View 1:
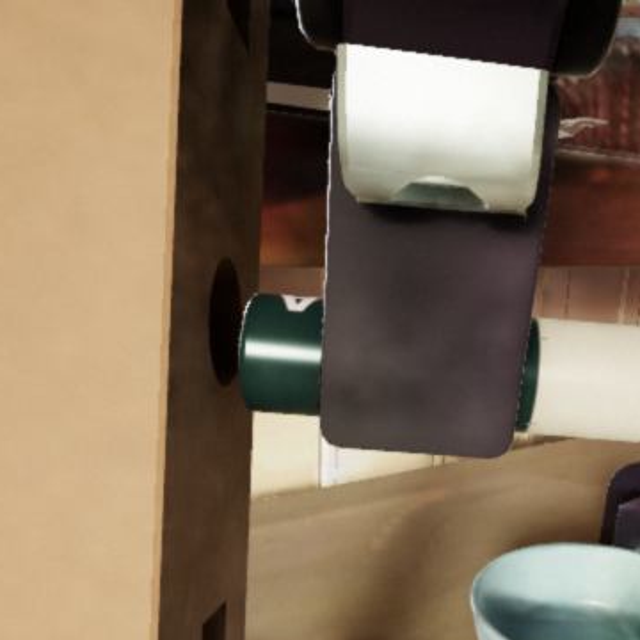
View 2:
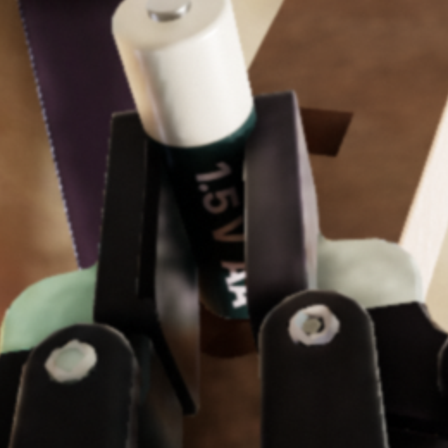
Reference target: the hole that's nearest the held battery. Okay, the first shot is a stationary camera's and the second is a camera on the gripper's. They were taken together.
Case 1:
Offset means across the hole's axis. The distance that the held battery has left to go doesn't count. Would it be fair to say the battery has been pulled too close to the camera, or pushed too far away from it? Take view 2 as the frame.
pushed

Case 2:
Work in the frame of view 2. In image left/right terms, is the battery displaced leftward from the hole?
No

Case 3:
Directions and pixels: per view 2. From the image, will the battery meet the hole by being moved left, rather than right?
Yes

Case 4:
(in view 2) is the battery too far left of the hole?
no

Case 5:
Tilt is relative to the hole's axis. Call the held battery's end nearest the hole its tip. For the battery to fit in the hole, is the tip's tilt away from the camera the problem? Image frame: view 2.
No

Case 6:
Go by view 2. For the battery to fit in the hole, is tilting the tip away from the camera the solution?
Yes
